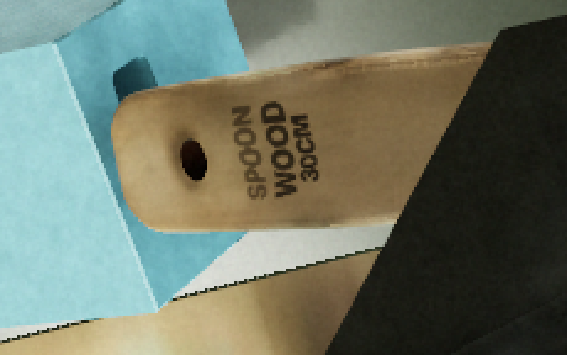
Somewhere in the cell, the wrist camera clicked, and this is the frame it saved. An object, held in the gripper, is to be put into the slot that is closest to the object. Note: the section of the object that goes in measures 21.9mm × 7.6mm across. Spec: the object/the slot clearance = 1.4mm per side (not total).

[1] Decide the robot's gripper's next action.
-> Swing the object's rear end 17 degrees away from the camera, pivoting on its leading end. Roll it 14 degrees counterclockwise, as seen from its rear end. Move the object 4 mm up in the image and 9 mm away from the camera. Then slide it straight in.
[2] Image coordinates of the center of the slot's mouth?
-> (154, 135)
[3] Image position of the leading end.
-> (131, 162)
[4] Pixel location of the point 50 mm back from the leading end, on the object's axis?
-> (341, 141)
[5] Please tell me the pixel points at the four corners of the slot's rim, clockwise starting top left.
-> (108, 75), (145, 50), (198, 192), (164, 219)
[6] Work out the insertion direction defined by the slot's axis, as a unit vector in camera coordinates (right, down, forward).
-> [-0.80, 0.11, 0.59]
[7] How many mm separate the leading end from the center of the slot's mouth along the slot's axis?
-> 2 mm
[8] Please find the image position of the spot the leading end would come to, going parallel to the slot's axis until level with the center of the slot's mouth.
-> (121, 163)
